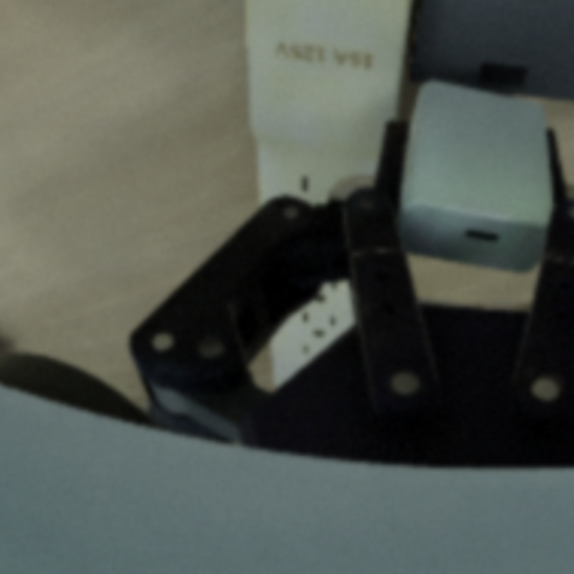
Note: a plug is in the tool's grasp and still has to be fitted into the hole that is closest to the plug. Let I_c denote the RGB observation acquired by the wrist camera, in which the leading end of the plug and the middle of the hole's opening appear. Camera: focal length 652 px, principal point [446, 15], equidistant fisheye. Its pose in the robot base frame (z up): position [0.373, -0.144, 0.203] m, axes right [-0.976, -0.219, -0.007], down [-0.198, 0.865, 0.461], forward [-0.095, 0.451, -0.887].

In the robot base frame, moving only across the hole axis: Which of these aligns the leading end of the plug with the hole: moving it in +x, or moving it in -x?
-x

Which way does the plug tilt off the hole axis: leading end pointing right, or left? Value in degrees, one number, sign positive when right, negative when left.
2

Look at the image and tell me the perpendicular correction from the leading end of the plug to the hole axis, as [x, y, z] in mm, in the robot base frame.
[-7.6, -3.8, 0.0]

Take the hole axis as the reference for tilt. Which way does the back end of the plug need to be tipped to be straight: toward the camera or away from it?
The back end needs to be tipped toward the camera.

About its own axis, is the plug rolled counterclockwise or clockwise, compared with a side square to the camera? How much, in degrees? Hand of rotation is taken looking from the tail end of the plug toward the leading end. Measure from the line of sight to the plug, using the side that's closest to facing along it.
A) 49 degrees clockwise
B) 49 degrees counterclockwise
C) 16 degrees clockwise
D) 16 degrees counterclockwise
C

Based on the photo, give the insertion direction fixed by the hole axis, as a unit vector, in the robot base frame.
[0.00, 0.00, -1.00]

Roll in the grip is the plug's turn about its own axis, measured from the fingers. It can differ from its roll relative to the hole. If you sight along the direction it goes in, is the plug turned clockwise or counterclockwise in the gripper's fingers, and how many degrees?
Clockwise, 12 degrees

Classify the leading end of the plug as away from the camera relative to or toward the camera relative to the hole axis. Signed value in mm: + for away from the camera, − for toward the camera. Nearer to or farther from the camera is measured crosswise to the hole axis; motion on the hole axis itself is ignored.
1.1
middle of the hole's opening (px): [502, 74]
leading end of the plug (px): [477, 85]
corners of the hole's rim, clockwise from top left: [481, 62], [528, 68], [523, 86], [477, 81]
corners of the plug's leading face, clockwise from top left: [458, 73], [501, 82], [495, 96], [454, 87]
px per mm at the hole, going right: 3.1
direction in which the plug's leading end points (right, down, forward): [0.04, -0.54, 0.84]
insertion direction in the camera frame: [0.01, -0.46, 0.89]
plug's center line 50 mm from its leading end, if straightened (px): [483, 191]
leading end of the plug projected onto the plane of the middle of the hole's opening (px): [477, 80]
